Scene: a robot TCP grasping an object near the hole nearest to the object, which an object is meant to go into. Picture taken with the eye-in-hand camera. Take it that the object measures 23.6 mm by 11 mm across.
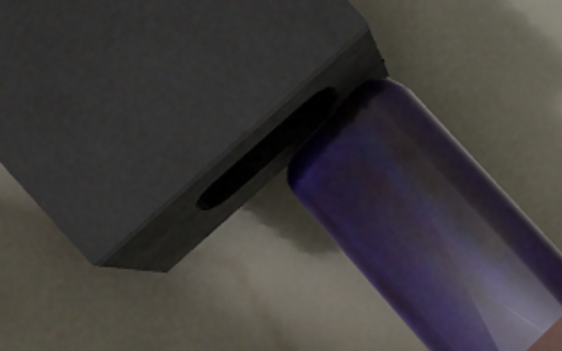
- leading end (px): [332, 120]
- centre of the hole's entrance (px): [268, 149]
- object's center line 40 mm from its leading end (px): [505, 312]
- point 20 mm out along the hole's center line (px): [362, 252]
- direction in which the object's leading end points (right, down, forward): [-0.66, -0.71, 0.22]
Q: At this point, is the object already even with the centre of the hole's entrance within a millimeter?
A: yes
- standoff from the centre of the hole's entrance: 0.8 mm
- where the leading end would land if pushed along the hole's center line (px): [329, 117]
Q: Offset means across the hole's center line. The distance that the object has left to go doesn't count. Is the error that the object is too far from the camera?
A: Yes
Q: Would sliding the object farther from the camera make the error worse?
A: Yes
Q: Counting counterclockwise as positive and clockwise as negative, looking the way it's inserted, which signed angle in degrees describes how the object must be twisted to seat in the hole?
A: -14°
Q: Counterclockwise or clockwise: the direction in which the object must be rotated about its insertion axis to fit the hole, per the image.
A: clockwise
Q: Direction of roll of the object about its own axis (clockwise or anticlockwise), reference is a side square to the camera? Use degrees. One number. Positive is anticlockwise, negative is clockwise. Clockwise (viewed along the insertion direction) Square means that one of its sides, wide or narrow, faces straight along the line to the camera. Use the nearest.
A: 13
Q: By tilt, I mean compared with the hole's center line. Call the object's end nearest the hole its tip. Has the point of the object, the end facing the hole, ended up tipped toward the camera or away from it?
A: Away from it
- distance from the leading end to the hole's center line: 14.0 mm
